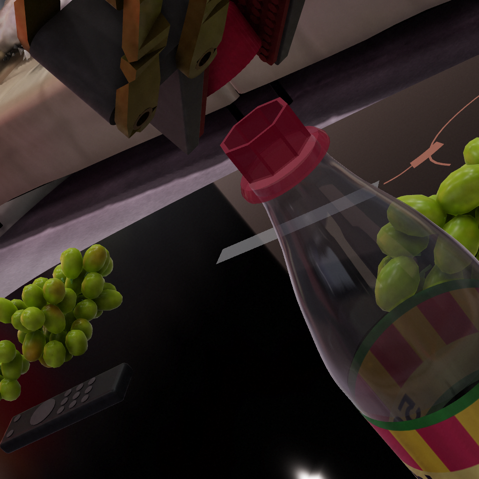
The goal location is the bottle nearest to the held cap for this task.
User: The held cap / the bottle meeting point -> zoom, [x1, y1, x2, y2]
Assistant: [100, 0, 320, 220]
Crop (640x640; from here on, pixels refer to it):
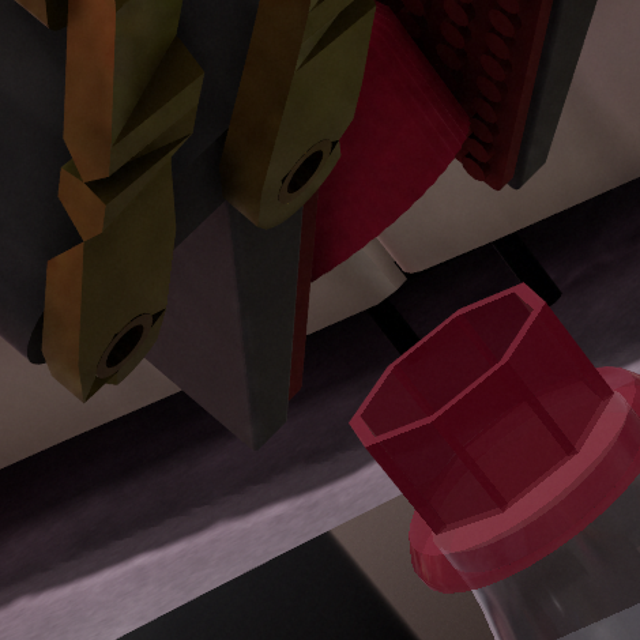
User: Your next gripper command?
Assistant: Move the held cap 1 mm left and 3 mm away from the camera. Then slide it straight on.
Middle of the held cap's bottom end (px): [344, 210]
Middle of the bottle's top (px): [445, 363]
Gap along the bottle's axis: 20 mm
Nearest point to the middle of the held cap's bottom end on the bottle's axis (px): [327, 213]
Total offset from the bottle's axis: 4 mm
